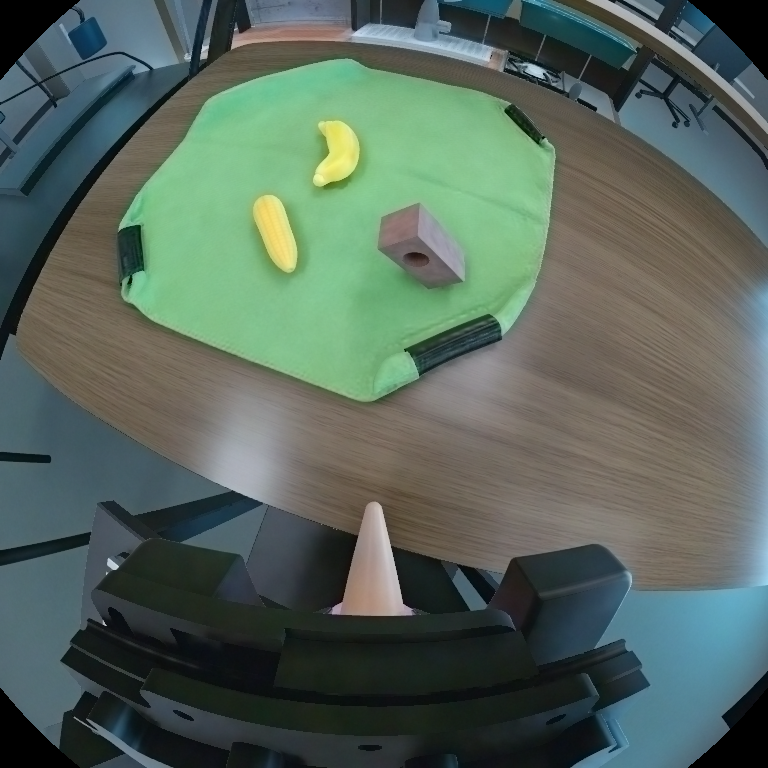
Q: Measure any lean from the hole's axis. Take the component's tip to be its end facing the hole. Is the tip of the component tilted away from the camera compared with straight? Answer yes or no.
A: no
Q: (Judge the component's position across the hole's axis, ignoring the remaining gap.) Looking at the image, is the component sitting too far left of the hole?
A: Yes
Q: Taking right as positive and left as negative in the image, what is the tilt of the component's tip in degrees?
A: -4°
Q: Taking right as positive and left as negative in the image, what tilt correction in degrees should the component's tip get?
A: 4°
